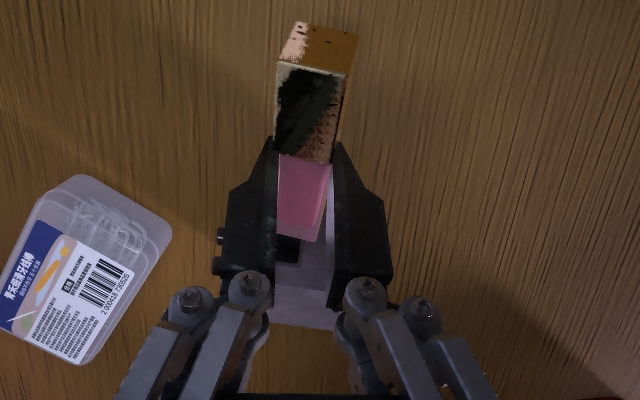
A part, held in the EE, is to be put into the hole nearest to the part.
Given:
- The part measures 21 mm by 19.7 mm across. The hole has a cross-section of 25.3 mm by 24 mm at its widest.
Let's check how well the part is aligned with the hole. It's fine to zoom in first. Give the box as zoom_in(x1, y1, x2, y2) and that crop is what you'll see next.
zoom_in(140, 20, 440, 320)
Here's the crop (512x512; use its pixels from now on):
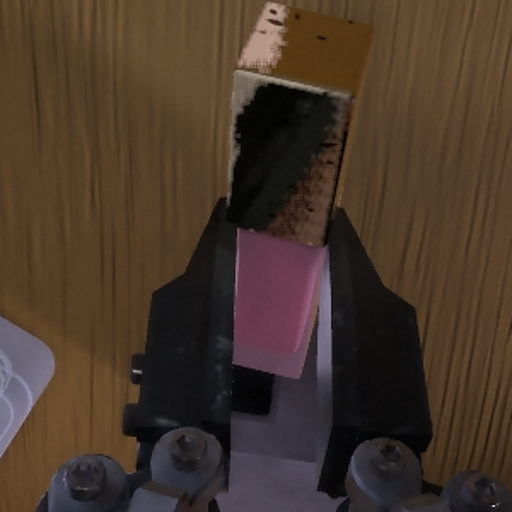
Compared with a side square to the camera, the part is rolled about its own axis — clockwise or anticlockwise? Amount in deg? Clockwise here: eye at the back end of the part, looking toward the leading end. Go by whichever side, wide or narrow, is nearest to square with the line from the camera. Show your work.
Across its leading end, its midline runs from (229, 327) to (308, 346)
Square to the camera, that would run from (228, 331) to (309, 342)
So it's rolled about 7° clockwise
Answer: 7° clockwise
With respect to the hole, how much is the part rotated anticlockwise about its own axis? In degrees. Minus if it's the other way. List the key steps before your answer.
Across its leading end, its midline runs from (229, 327) to (308, 346)
Matched to the hole, that would run from (228, 331) to (309, 342)
So it's rolled about 6° clockwise
Answer: -6
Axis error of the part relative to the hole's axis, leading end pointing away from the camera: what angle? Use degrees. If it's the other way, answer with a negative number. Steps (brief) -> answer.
If it were straight, the part would be seen about 35° from end-on
It's seen about 36° from end-on
Its back end leans 36 - 35 = 1° further from the camera, so its leading end points nearer to the camera
Answer: -1
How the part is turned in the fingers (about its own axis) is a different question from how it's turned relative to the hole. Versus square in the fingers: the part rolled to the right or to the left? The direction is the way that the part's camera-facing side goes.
left
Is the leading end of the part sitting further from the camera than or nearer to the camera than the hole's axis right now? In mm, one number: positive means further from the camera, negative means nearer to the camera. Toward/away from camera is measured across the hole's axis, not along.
-0.4
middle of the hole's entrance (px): (229, 367)
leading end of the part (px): (269, 337)
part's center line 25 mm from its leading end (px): (278, 269)
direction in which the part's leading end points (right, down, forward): [-0.12, 0.61, 0.78]
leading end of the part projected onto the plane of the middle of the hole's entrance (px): (264, 371)
